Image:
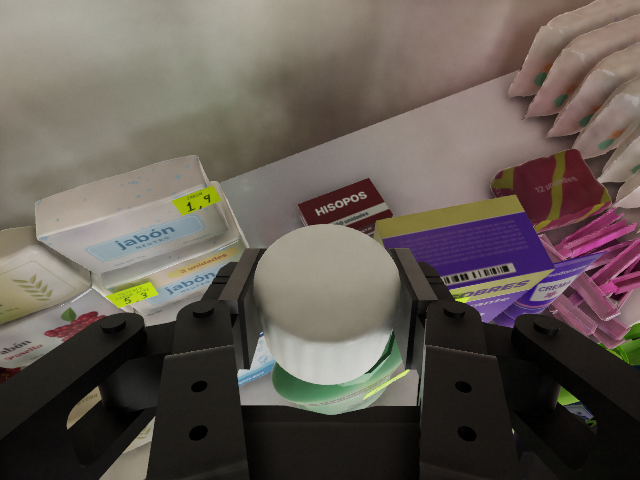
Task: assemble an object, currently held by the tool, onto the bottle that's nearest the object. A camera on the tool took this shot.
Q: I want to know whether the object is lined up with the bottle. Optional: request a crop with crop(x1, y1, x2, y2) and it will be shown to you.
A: crop(220, 240, 440, 460)
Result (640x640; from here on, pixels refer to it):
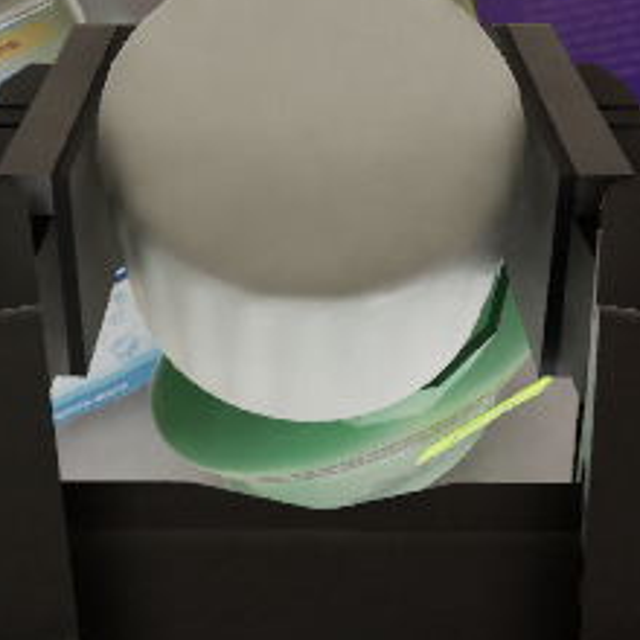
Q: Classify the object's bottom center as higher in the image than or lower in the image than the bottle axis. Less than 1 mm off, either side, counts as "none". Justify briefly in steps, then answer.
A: Bottom at [309, 247], bottle at [368, 250]
Gap along the axis ≈ 9.9 mm
Pushed straight on, it lands at [310, 266]
Its miss has a component of 15.4 px down in the image
Scale that way ≈ 7.72 px/mm
Offset = 15.4 / 7.72 = 2.0 mm
=> Lower
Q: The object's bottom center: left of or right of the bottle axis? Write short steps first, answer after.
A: Bottom at [309, 247], bottle at [368, 250]
Gap along the axis ≈ 9.9 mm
Pushed straight on, it lands at [310, 266]
Its miss has a component of 57.7 px left
Scale that way ≈ 7.73 px/mm
Offset = 57.7 / 7.73 = 7.5 mm
=> Left
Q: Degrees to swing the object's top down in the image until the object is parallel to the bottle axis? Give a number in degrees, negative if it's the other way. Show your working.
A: Bottom at [309, 247]
30 mm back along its center line: [313, 123]
If it were straight, that would be at [302, 169]
The difference has a component of 47.5 px up in the image
At about 9.74 px/mm, that's 47.5 / 9.74 = 4.9 mm
Its top leans asin(4.9 / 30) = 9° that way, so its bottom points down in the image
=> +9
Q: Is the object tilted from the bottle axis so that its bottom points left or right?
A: Left
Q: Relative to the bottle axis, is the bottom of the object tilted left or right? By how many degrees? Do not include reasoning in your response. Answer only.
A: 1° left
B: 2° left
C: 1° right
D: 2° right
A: B
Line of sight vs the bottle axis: 14°
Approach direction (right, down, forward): [0.04, 0.45, 0.89]
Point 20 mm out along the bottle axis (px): [373, 207]
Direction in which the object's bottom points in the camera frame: [0.00, 0.59, 0.81]
